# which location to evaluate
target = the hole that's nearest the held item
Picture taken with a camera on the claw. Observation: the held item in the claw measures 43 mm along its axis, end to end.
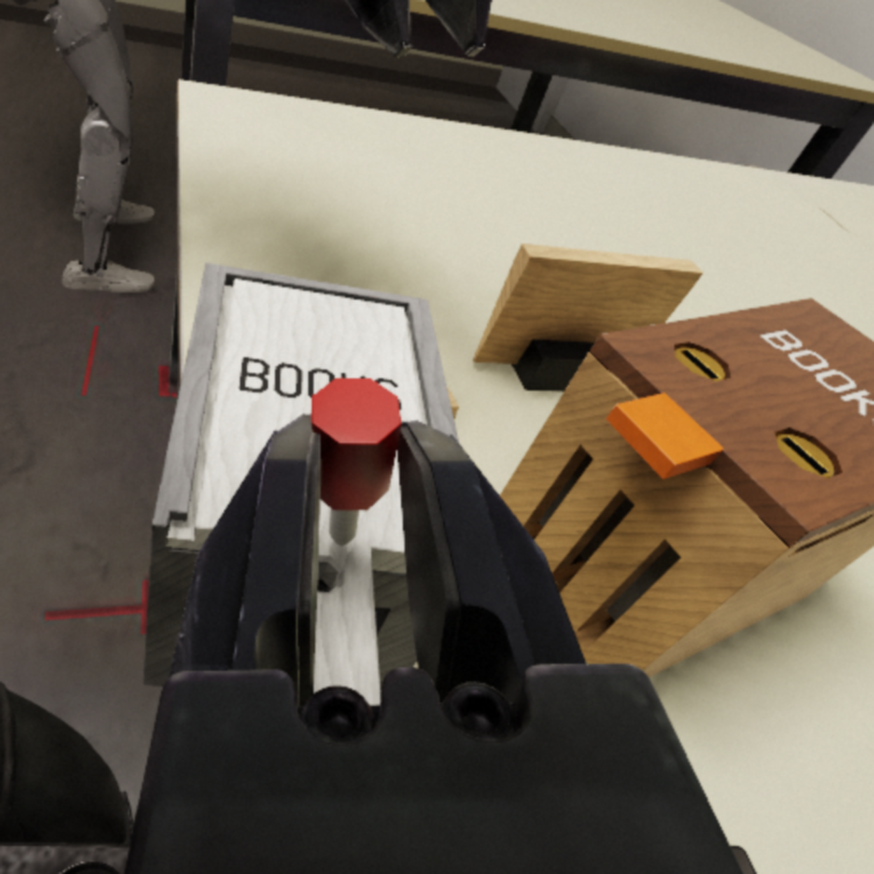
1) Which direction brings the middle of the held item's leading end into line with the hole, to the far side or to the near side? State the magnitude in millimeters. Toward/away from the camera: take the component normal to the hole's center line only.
near side, 7.5 mm
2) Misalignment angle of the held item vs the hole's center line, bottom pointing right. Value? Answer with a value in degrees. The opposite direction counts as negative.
+8
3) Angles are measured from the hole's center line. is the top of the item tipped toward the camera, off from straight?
yes
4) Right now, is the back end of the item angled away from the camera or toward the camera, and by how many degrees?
Toward the camera, 7 degrees
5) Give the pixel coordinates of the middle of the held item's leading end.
[341, 540]
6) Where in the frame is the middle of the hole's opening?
[322, 573]
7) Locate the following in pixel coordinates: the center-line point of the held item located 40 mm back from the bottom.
[354, 420]
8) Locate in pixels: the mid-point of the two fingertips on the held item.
[350, 443]
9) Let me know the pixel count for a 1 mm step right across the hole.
4.8
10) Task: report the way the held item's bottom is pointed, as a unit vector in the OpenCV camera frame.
[-0.03, 0.68, 0.73]
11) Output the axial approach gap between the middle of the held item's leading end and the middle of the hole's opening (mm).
3.2 mm
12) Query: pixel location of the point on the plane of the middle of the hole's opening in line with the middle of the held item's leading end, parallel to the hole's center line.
[338, 548]
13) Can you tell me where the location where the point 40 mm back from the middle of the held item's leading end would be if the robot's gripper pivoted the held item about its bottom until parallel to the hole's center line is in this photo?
[392, 411]
